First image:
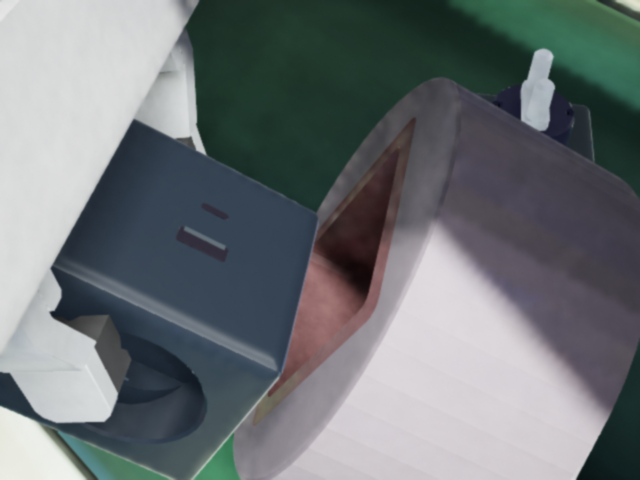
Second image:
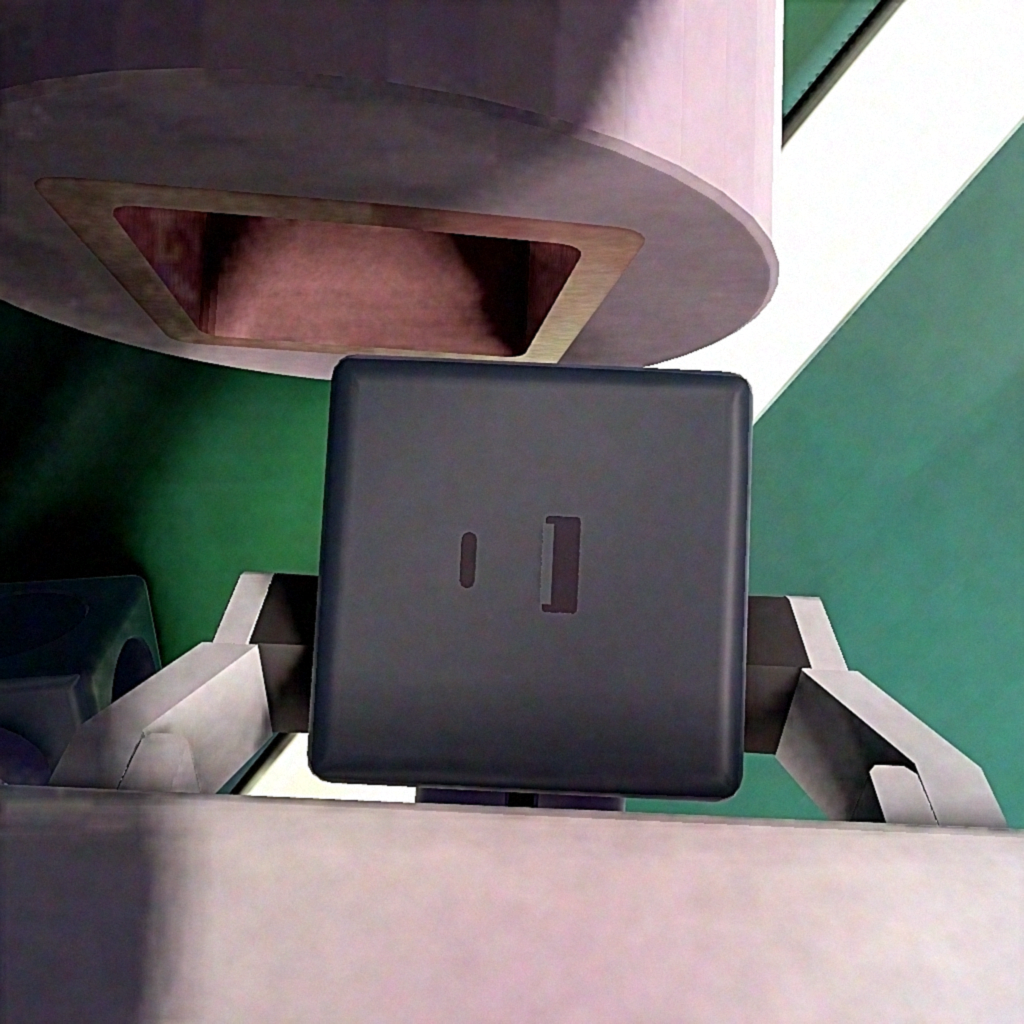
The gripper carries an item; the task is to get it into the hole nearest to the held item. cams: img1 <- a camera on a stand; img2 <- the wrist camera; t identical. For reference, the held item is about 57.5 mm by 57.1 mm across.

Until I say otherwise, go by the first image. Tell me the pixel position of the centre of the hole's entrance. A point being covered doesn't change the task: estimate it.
(333, 272)
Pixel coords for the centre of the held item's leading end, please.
(259, 350)
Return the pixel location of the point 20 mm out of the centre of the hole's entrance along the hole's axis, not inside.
(270, 240)
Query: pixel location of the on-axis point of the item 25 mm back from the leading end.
(172, 309)
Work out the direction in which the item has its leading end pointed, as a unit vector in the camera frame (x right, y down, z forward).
[0.87, 0.45, 0.21]
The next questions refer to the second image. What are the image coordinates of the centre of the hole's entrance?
(360, 297)
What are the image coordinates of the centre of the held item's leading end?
(538, 396)
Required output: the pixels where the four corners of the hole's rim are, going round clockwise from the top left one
(102, 201), (587, 244), (522, 358), (202, 335)
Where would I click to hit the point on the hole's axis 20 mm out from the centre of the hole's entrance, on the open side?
(353, 428)
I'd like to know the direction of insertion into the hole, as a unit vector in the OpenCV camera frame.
[0.04, -1.00, 0.09]
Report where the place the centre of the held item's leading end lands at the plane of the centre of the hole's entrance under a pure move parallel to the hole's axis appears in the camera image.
(541, 326)
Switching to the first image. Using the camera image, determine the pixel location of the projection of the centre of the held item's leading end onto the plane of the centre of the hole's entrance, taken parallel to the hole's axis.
(298, 369)
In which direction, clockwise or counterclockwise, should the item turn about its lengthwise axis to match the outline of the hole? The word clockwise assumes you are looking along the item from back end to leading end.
clockwise
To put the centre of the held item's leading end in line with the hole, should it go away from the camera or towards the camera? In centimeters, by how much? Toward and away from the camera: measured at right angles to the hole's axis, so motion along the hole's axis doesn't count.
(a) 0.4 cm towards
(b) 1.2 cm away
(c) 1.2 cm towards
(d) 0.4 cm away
b
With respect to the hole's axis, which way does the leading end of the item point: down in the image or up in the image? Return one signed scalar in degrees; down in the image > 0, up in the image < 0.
0.1
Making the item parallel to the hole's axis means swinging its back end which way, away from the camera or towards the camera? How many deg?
towards, 0.5 deg
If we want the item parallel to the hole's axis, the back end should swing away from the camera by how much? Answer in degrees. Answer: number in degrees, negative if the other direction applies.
-0.5
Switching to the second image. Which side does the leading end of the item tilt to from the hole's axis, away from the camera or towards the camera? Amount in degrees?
towards, 0.3 deg
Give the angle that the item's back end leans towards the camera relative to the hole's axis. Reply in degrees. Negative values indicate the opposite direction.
-0.3
